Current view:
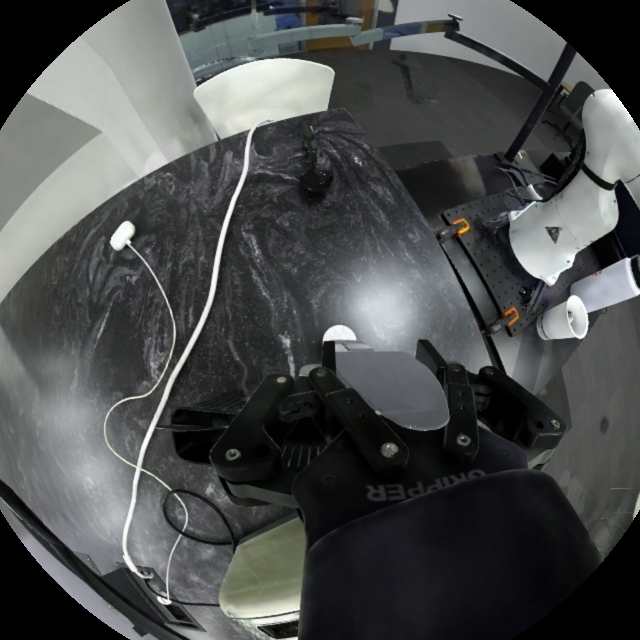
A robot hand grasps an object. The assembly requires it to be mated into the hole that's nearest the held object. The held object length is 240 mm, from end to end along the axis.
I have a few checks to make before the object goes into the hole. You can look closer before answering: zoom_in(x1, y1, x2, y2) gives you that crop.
zoom_in(320, 270, 420, 370)
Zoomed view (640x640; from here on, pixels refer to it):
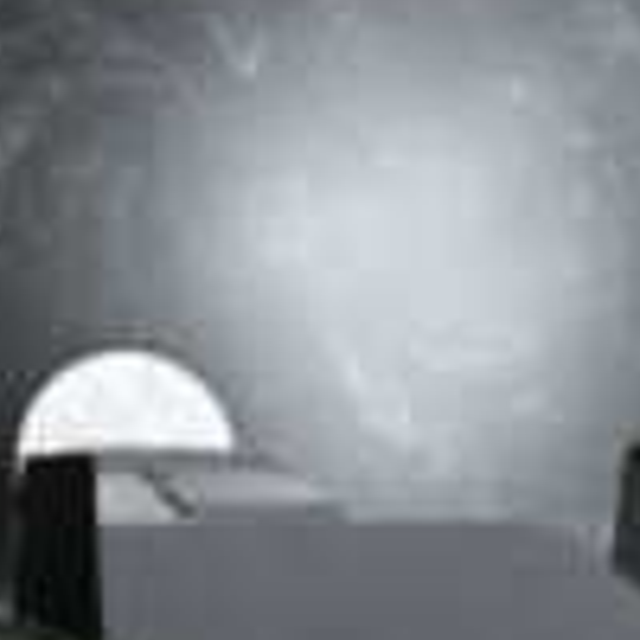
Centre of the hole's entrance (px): (126, 459)
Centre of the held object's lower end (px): (203, 456)
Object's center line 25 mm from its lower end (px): (219, 471)
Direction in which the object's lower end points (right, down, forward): [0.01, -0.02, 1.00]
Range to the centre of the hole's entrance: 31.3 cm
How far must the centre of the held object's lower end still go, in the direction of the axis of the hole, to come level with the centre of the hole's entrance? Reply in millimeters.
Can't tell exactly when looking along the axis: about 0 to 11 mm. A side view would settle it.
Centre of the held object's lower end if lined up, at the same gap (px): (126, 458)
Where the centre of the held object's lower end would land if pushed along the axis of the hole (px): (203, 457)
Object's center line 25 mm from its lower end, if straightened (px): (221, 440)
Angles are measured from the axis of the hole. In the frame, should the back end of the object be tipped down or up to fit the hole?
up
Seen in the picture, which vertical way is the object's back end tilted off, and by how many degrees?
Down, 12°
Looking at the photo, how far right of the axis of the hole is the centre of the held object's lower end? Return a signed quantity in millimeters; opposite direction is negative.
14.8
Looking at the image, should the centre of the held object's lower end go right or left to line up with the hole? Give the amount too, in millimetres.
14.8 mm left
